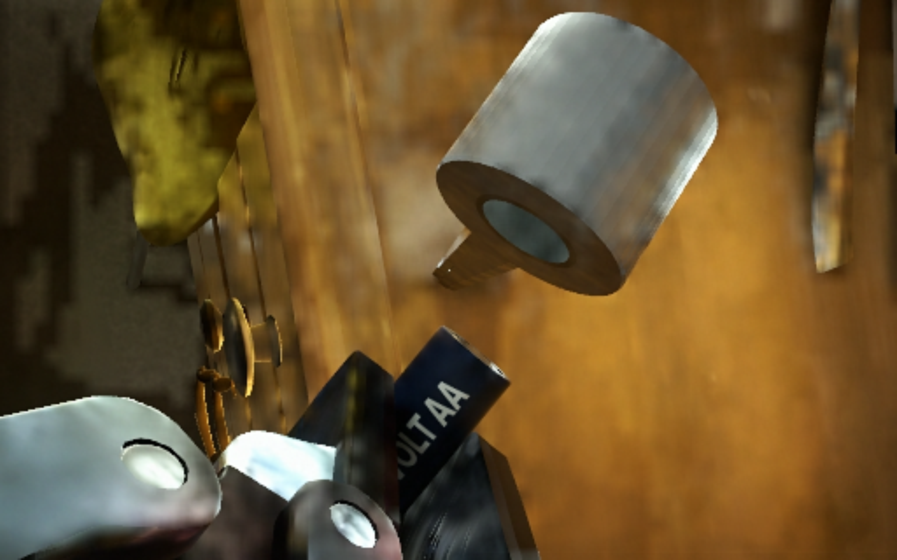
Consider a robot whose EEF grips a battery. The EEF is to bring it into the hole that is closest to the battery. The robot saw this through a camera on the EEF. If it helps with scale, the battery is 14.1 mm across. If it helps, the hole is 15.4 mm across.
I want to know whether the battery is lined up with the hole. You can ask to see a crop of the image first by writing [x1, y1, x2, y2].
[250, 90, 700, 540]
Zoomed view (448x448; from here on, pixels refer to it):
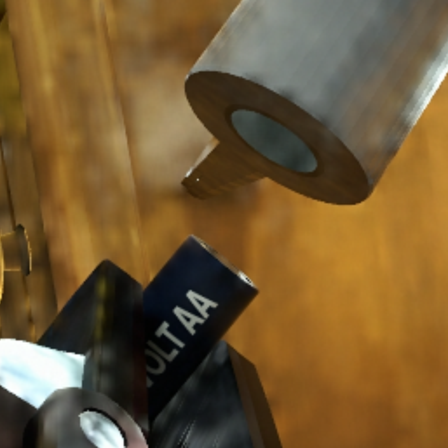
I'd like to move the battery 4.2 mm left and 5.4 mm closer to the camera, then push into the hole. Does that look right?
Not yet. Tilt the battery's tail end 6° right and 15° closer to the camera, pivoting on its leading end. Then make that move, and slide it straight in.
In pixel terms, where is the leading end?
(226, 260)
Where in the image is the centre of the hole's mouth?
(273, 142)
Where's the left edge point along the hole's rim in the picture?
(231, 114)
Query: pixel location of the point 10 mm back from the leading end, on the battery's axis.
(185, 310)
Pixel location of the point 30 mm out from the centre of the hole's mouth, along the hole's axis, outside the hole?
(164, 303)
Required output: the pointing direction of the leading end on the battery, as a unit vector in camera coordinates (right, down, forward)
[0.63, -0.77, -0.02]
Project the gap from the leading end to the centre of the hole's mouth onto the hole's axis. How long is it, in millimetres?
18.6 mm
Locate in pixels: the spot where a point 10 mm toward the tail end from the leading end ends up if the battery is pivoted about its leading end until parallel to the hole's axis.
(190, 314)
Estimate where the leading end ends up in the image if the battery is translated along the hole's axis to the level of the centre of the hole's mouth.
(288, 166)
